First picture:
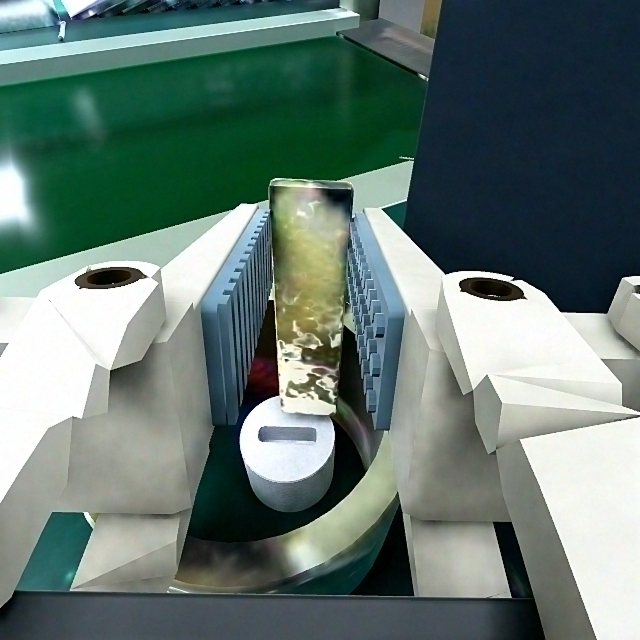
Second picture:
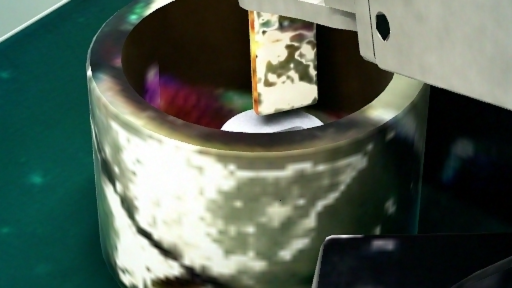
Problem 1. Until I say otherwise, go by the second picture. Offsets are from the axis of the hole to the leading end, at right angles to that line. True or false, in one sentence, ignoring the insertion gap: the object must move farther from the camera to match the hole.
False, it must not move farther from the camera.
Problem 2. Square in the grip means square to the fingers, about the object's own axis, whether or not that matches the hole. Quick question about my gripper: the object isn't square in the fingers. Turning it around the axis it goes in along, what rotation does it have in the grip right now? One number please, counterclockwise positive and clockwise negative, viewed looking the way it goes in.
-3°
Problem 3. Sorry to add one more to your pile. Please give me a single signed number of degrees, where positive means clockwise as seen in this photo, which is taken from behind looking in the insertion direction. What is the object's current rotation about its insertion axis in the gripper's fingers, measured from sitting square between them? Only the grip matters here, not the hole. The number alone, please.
3
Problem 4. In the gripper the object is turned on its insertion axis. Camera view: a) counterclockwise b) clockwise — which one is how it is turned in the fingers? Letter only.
b
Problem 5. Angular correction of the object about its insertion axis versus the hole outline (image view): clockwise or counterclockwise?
counterclockwise
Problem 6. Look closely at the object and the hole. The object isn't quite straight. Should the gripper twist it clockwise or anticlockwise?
anticlockwise
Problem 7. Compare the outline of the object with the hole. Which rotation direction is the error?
Clockwise
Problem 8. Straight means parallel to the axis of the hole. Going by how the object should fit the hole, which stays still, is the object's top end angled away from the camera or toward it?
The top end is angled 8 degrees away from the camera.
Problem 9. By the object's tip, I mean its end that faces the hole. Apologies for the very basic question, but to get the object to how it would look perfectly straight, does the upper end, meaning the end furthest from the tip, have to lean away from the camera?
No
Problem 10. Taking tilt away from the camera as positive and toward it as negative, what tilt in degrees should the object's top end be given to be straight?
-8°
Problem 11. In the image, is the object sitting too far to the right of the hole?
Yes
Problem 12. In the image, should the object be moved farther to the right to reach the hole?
No
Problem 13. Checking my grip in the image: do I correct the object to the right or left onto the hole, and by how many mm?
Left, 3.1 mm
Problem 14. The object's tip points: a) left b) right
b
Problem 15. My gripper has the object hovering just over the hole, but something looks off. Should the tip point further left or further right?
Further left.
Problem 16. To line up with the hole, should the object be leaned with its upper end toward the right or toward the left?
Its upper end should be leaned toward the right.
